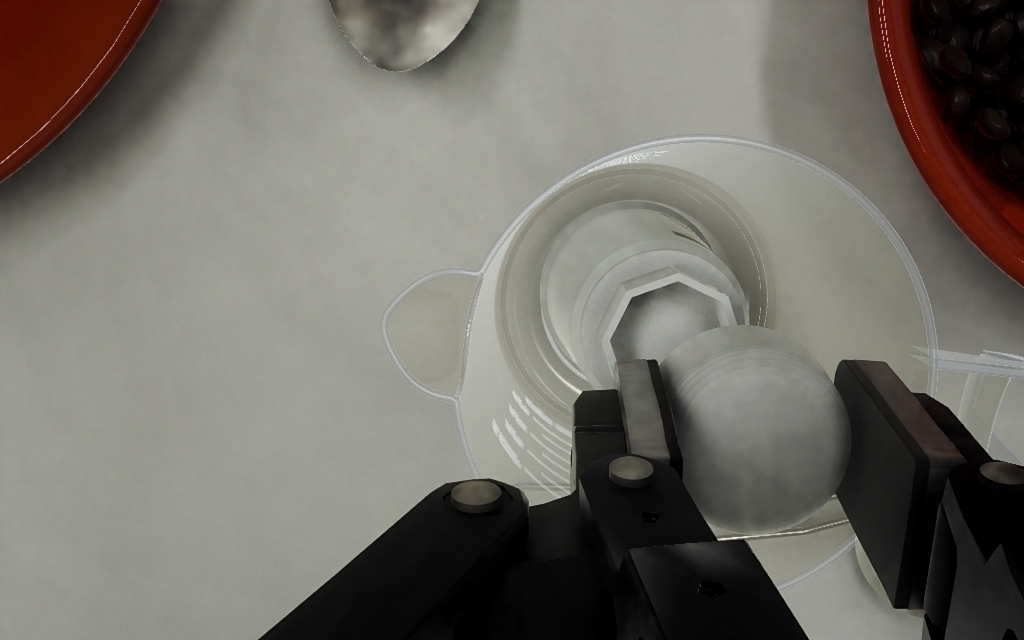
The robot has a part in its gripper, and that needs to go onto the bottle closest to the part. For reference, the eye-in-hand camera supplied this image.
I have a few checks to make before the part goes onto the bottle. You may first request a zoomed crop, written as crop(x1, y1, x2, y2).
crop(560, 220, 930, 590)
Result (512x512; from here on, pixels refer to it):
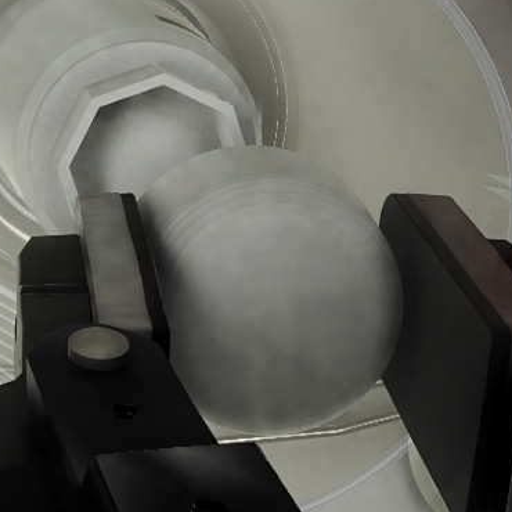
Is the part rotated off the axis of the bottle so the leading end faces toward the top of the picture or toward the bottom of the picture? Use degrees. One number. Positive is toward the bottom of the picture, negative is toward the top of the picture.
2
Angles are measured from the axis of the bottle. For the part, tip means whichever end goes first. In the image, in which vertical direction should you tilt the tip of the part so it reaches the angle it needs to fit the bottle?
Up
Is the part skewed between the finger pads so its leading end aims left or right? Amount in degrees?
0°
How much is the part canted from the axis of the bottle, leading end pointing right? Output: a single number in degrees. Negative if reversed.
2
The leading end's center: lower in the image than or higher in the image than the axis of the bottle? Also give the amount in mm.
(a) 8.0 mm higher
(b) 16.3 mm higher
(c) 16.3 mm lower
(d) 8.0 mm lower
d
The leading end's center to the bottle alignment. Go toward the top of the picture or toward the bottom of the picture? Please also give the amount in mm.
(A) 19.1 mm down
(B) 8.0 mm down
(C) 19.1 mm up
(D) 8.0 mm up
D
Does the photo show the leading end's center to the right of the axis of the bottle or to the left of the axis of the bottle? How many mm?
right, 6.9 mm
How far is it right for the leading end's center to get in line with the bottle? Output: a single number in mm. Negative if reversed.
-6.9
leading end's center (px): (247, 280)
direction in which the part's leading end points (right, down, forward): [0.03, -0.13, 0.99]
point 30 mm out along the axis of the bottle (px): (198, 223)
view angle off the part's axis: 17°
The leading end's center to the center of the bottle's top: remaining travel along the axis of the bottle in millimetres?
Unclear from nearly end-on: probably 8 to 29 mm. A look from the side would settle it.
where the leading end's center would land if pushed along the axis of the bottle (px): (205, 229)
